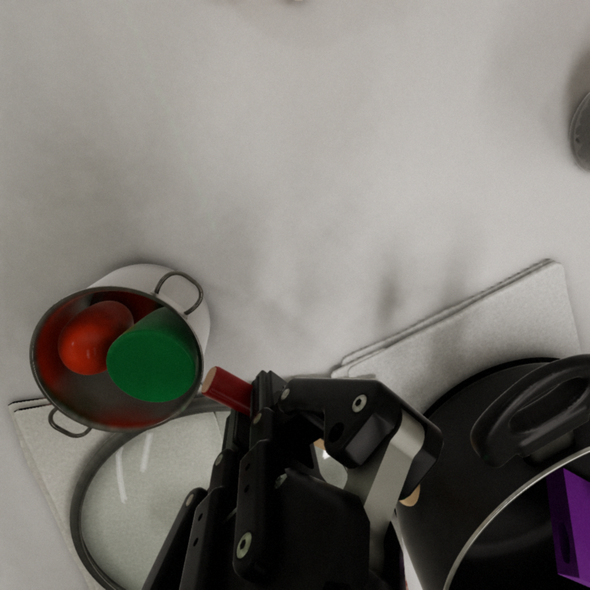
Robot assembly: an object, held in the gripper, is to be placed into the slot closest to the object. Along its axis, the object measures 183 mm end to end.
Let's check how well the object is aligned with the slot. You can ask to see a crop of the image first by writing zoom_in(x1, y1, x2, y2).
zoom_in(320, 320, 590, 590)
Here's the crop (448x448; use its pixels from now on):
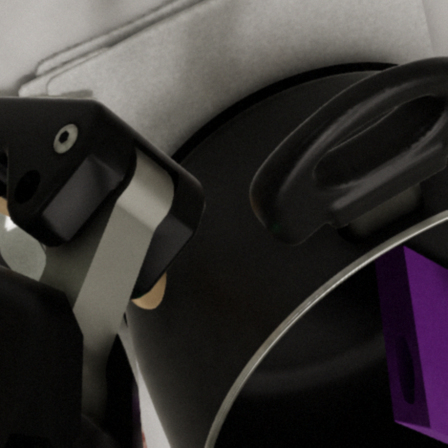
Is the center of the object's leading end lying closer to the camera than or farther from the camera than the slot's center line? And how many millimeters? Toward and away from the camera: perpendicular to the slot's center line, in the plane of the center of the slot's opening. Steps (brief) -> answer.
Leading end at (163, 278), slot at (405, 367)
Gap along the axis ≈ 160.2 mm
Pushed straight in, it lands at (399, 384)
Its miss has a component of 4.1 px farther from the camera
Scale that way ≈ 2.34 px/mm
Offset = 4.1 / 2.34 = 1.8 mm
So: farther, 1.8 mm
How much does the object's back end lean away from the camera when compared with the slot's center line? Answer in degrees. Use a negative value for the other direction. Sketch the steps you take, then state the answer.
Leading end at (163, 278)
10 mm back along its center line: (150, 271)
If it were straight, that would be at (146, 270)
The difference has a component of 4.0 px closer to the camera
At about 1.77 px/mm, that's 4.0 / 1.77 = 2.3 mm
Its back end leans asin(2.3 / 10) = 13° that way, so its leading end points farther from the camera
So: -13
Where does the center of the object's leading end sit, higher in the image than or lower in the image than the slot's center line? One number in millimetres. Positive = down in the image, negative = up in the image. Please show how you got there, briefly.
Leading end at (163, 278), slot at (405, 367)
Gap along the axis ≈ 160.2 mm
Pushed straight in, it lands at (399, 384)
Its miss has a component of 19.2 px down in the image
Scale that way ≈ 2.17 px/mm
Offset = 19.2 / 2.17 = 8.8 mm
So: 8.8
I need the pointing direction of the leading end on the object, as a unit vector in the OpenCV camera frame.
[0.71, 0.53, 0.45]
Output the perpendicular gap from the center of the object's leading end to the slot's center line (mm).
9.0 mm
